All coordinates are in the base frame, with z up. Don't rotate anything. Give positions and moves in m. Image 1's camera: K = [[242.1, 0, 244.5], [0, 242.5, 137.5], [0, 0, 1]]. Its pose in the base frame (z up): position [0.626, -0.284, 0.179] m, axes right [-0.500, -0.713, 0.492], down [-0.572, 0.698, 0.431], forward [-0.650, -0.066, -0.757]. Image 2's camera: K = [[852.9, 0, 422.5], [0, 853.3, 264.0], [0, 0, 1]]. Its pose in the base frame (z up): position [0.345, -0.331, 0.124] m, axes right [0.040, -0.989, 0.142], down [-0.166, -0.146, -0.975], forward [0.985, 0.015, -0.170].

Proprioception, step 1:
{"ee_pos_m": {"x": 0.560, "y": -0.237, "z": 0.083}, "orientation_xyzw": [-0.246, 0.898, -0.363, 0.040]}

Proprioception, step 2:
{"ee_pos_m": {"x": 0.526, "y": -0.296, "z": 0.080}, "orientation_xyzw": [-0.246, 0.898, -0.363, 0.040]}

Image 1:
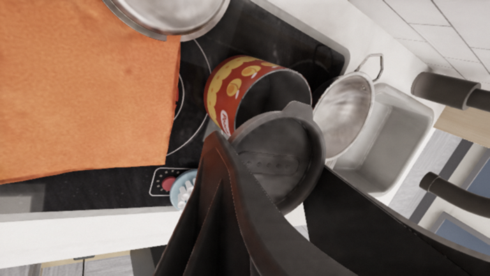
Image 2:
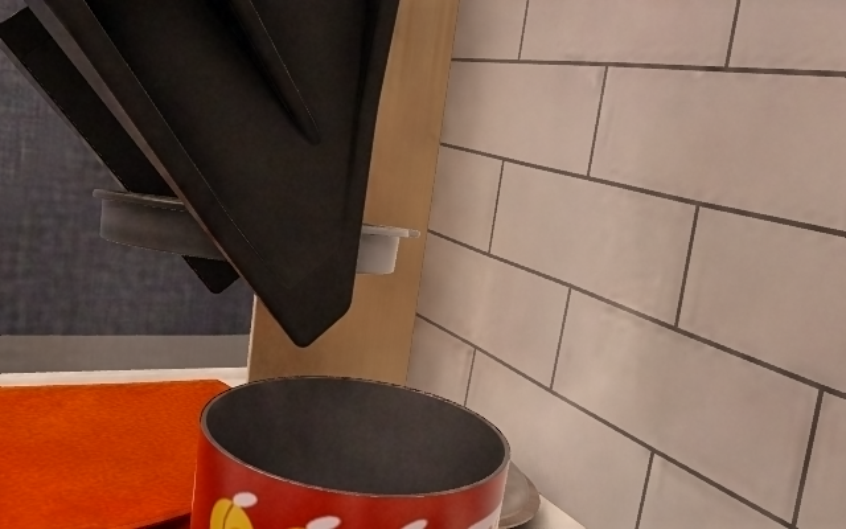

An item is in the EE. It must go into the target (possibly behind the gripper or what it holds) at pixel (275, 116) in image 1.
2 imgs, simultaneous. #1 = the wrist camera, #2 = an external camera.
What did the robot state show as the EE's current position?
{"x": 0.526, "y": -0.296, "z": 0.080}
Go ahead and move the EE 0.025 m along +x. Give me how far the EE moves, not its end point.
{"x": 0.025, "y": 0.000, "z": 0.000}
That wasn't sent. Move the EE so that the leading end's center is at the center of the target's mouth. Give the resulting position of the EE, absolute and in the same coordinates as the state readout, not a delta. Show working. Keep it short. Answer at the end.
Now at {"x": 0.526, "y": -0.296, "z": 0.080}
Move by {"x": -0.008, "y": -0.028, "z": -0.031}
x: 0.526 - 0.008 = 0.518
y: -0.296 - 0.028 = -0.324
z: 0.080 - 0.031 = 0.049
Final answer: {"x": 0.518, "y": -0.324, "z": 0.049}
